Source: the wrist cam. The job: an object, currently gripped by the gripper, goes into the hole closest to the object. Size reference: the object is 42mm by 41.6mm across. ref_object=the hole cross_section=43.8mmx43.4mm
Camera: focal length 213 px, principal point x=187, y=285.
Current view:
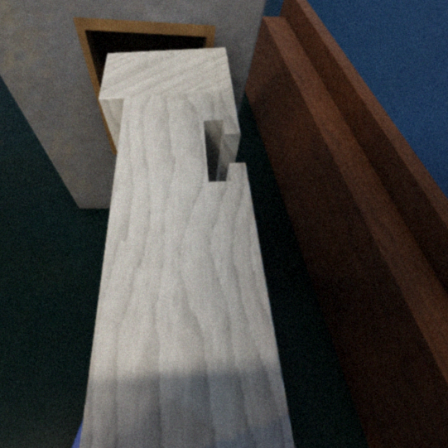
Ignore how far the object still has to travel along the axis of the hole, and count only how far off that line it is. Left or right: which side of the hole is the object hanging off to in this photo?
right

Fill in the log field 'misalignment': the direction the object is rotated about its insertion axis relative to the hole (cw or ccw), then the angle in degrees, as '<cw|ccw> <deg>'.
ccw 4
